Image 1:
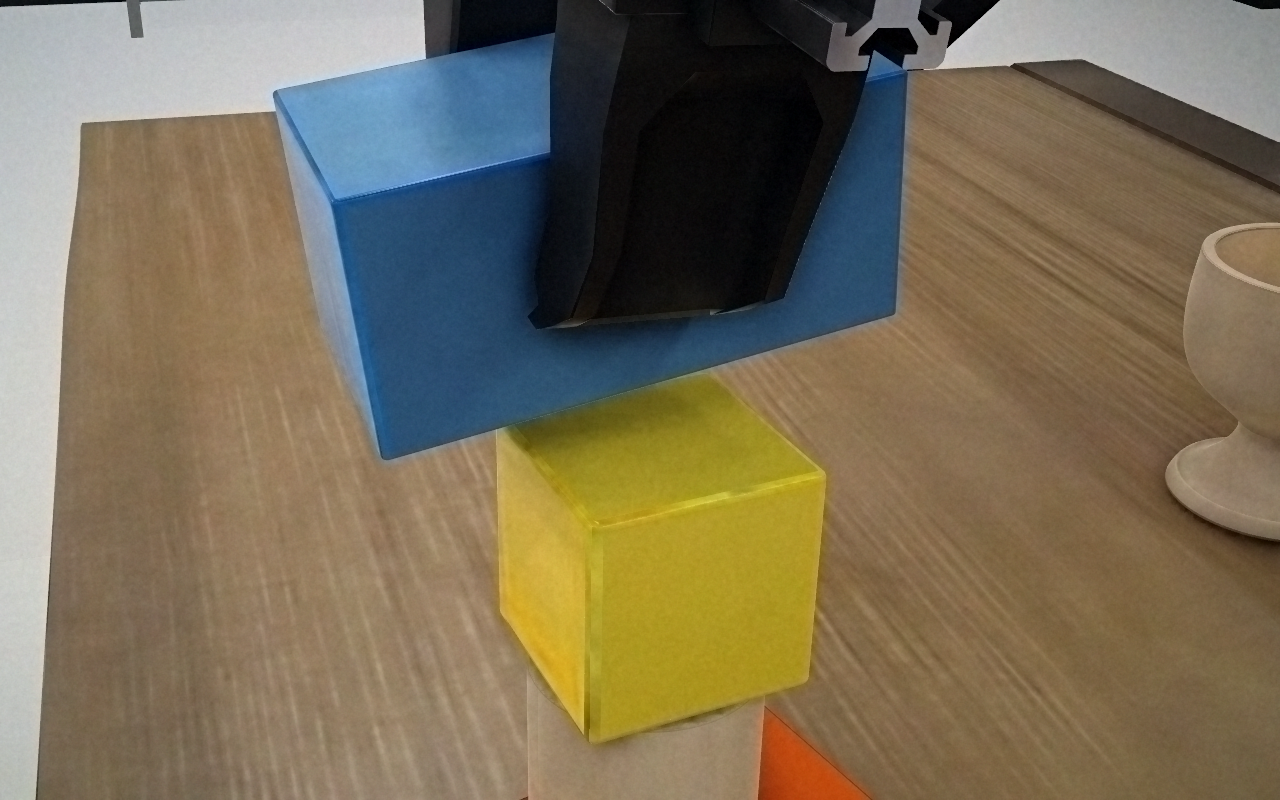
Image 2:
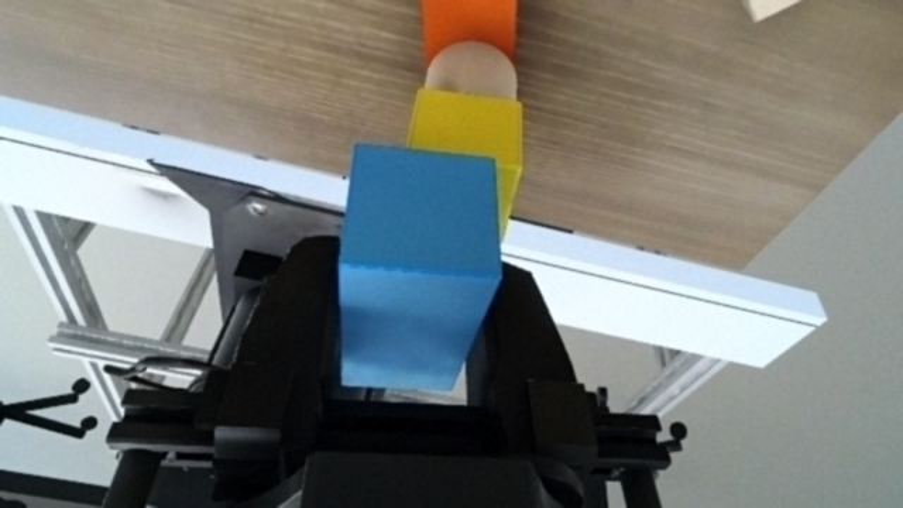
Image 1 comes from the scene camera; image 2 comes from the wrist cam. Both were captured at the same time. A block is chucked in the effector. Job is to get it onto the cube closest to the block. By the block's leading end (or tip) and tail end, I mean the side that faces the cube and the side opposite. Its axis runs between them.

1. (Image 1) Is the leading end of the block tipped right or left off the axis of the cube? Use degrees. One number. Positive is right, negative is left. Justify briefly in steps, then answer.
Leading end at (605,321)
10 mm back along its center line: (598,246)
If it were straight, that would be at (606,241)
The difference has a component of 7.0 px left
At about 8.83 px/mm, that's 7.0 / 8.83 = 0.8 mm
Its tail end leans asin(0.8 / 10) = 5° that way, so its leading end points right
Final answer: 5
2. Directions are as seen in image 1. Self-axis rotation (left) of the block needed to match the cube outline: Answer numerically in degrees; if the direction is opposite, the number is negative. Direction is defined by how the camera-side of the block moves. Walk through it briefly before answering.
Across its leading end, its midline runs from (349,390) to (836,259)
Matched to the cube, that would run from (354,398) to (828,252)
So it's rolled about 4° left
Final answer: -4
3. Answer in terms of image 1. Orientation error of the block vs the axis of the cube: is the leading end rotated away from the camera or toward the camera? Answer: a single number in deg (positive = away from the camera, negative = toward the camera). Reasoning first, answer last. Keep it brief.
Leading end at (605,321)
10 mm back along its center line: (598,246)
If it were straight, that would be at (606,241)
The difference has a component of 4.6 px toward the camera
At about 3.14 px/mm, that's 4.6 / 3.14 = 1.5 mm
Its tail end leans asin(1.5 / 10) = 9° that way, so its leading end points away from the camera
Final answer: 9
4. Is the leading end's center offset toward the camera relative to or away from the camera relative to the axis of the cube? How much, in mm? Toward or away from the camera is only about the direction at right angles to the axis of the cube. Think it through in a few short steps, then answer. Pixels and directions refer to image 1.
Image 1: leading end at (605,321), cube at (657,440)
Image 2: leading end at (413,233), cube at (457,202)
Let g be the gap along the axis, d the offset away from image 1's camera, and s the offset to the right in image 1
s ≈ -6.3 mm
In image 1 it looks 13.6 mm out along the axis: 0.88 g + 0.47 d + 0.01 s = 13.6
In image 2 it looks -10.1 mm across the axis (right is positive): -0.89 d + 0.46 s = -10.1
Solving: g = 11.2 mm, d = 8.1 mm
Final answer: 8.1 mm away
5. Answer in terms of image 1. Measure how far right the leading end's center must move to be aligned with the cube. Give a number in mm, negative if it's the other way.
6.3
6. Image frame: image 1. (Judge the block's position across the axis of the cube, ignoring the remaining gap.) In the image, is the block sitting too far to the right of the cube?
No
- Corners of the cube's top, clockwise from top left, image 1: (489,410), (710,367), (836,472), (591,529)
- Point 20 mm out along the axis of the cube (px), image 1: (661,278)
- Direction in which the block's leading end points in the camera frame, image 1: [0.06, 0.82, 0.57]
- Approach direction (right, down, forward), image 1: [-0.02, 0.89, 0.45]
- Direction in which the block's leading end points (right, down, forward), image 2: [0.00, -0.84, 0.55]
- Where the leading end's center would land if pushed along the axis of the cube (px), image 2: (418,203)
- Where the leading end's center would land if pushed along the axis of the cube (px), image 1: (604,407)
